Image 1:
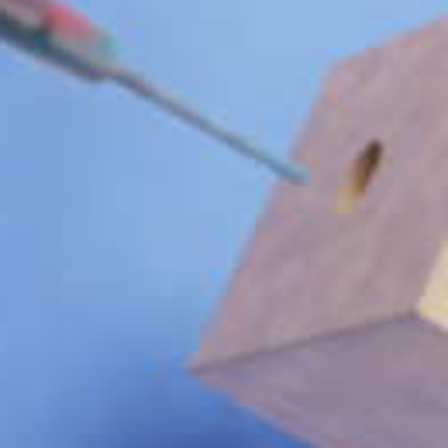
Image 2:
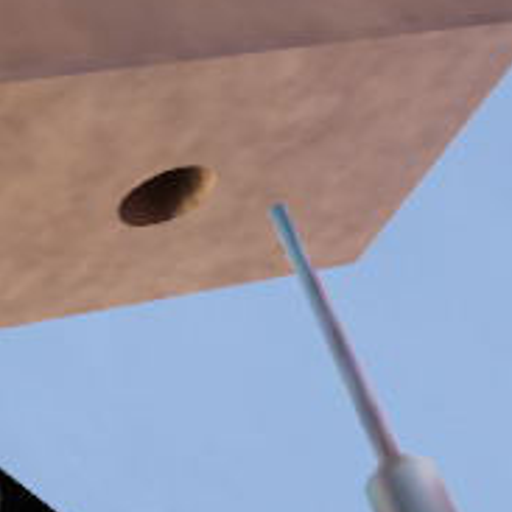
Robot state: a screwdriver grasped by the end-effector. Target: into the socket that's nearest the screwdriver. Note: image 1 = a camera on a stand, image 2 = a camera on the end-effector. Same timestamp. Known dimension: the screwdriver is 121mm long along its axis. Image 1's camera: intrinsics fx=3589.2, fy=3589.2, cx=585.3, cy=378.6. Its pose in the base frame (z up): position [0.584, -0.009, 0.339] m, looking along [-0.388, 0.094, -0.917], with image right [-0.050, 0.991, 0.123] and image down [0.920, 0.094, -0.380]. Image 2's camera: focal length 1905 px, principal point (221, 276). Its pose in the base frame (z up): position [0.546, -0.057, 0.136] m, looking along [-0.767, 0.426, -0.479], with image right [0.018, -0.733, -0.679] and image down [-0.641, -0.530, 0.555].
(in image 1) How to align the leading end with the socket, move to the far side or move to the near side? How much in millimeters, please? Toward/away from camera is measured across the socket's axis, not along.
7 mm to the near side
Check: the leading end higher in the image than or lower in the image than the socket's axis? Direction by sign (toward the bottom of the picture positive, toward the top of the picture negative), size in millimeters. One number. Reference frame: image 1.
2
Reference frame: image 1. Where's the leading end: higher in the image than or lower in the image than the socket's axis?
lower
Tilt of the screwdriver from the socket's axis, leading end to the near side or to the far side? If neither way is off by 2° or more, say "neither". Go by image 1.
neither
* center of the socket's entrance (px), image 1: (358, 178)
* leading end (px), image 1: (302, 178)
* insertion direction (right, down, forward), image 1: [0.80, 0.47, 0.36]
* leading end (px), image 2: (276, 208)
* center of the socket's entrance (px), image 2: (166, 196)
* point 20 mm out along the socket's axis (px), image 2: (284, 482)
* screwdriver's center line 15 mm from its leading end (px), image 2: (369, 413)
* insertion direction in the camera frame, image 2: [-0.36, -0.86, 0.38]
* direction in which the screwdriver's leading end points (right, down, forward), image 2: [-0.37, -0.85, 0.38]
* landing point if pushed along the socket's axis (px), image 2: (264, 180)
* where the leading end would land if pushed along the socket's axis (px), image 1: (323, 191)
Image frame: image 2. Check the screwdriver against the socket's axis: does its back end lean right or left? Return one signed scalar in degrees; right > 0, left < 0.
1
